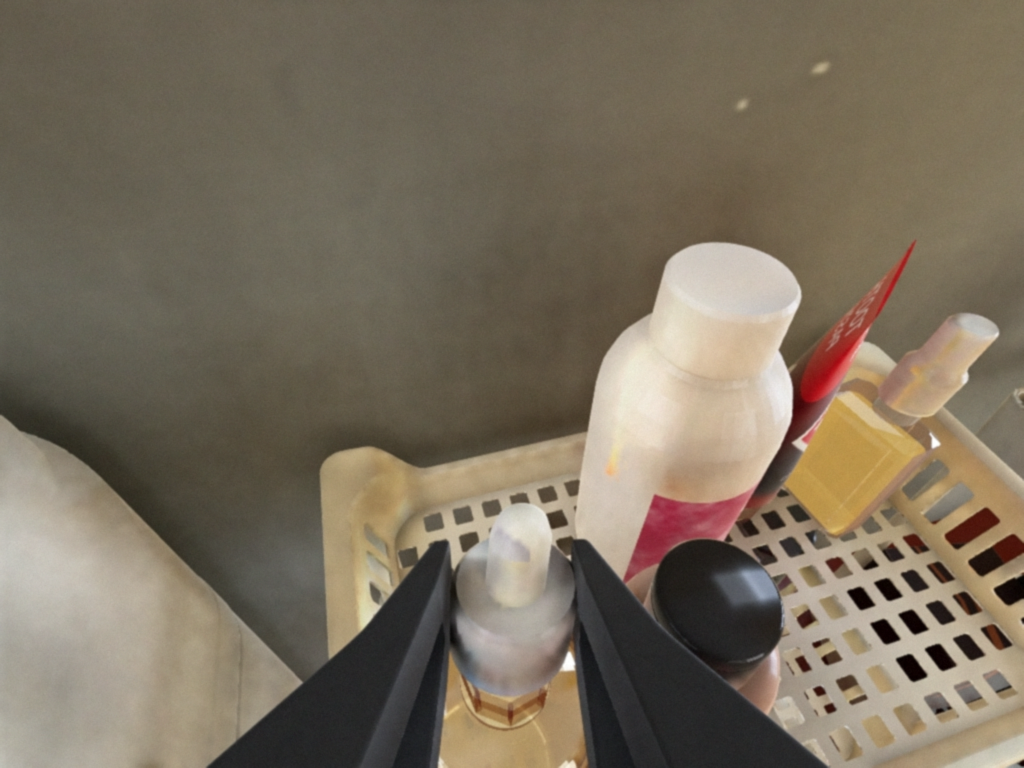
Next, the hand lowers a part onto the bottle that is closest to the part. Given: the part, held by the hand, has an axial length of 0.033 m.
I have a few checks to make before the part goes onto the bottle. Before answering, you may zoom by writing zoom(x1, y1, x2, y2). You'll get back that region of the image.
zoom(340, 478, 630, 768)
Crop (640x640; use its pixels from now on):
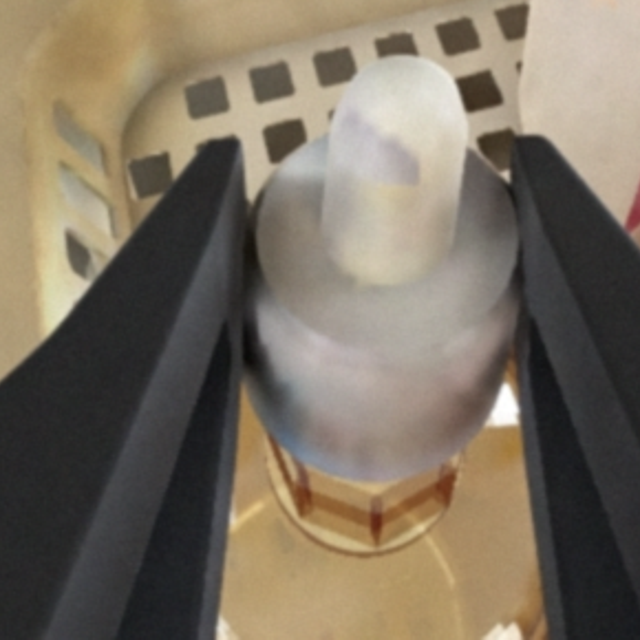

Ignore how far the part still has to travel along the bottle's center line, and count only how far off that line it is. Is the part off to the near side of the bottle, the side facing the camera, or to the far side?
far

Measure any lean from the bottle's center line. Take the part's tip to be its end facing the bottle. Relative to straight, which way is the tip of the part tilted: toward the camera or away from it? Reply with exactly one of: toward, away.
toward

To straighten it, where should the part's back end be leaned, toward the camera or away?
It should be leaned toward the camera.
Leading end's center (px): (374, 341)
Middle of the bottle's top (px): (368, 389)
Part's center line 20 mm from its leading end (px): (374, 206)
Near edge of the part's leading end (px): (373, 483)
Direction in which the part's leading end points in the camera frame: [0.00, 0.82, 0.57]
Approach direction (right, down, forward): [-0.01, 0.69, 0.73]
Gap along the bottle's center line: 3 mm
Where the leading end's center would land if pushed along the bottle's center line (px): (373, 353)
